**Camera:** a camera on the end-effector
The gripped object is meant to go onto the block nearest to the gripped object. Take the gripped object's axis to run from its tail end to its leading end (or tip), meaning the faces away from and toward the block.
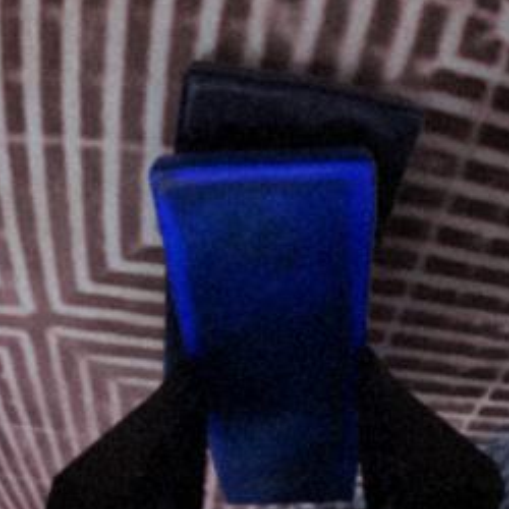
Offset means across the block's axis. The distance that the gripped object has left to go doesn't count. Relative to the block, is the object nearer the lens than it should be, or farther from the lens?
Farther
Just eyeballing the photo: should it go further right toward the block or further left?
It should go further left.
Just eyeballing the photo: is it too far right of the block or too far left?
It's too far right.
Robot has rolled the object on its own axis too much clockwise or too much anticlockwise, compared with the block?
anticlockwise
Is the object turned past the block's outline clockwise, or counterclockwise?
counterclockwise
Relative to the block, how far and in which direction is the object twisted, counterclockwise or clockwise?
It's twisted 14° counterclockwise.
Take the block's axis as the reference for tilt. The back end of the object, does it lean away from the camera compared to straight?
No
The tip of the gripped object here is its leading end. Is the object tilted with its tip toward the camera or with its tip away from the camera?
It's tilted 5° with its tip away from the camera.
